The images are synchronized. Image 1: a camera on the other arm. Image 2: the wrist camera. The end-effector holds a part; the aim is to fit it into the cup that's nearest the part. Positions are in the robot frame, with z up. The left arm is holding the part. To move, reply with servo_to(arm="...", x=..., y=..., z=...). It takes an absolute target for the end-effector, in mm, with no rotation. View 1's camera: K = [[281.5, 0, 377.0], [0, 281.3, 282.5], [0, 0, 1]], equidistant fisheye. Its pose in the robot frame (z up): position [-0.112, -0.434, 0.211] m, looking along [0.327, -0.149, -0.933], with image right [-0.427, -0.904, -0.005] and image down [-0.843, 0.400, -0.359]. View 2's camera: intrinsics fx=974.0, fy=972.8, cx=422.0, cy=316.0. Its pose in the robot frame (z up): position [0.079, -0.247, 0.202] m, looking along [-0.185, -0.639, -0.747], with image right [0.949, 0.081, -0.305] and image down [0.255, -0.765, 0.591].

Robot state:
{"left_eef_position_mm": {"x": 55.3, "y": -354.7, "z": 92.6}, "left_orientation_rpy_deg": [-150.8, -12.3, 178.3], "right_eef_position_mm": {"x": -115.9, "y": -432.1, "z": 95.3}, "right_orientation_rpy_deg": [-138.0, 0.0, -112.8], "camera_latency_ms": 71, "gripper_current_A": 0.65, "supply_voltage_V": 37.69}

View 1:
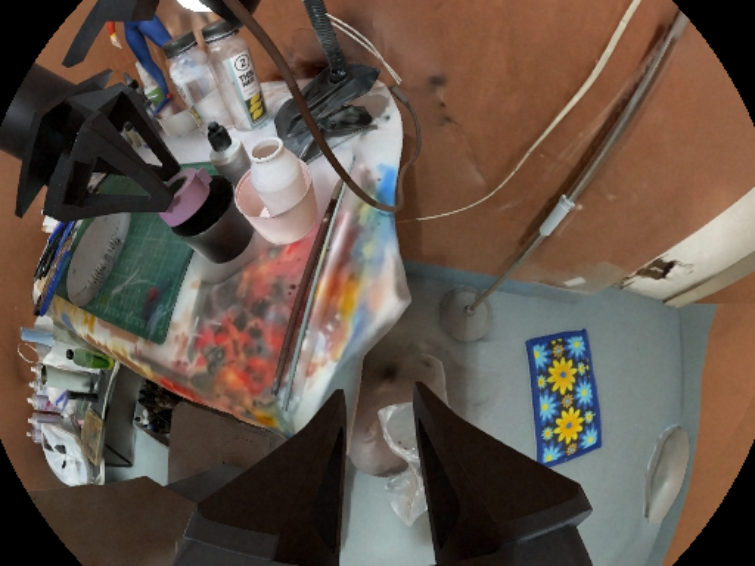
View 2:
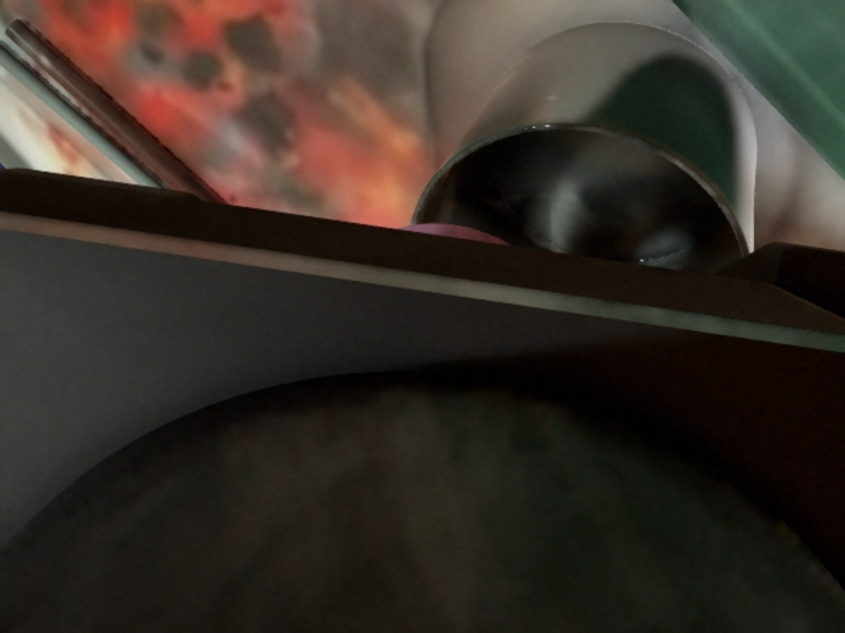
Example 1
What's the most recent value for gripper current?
0.65 A
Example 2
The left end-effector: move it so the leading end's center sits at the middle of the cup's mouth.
servo_to(arm="left", x=73.5, y=-354.3, z=70.9)
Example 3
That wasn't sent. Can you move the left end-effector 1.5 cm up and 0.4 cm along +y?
servo_to(arm="left", x=55.3, y=-350.7, z=107.6)
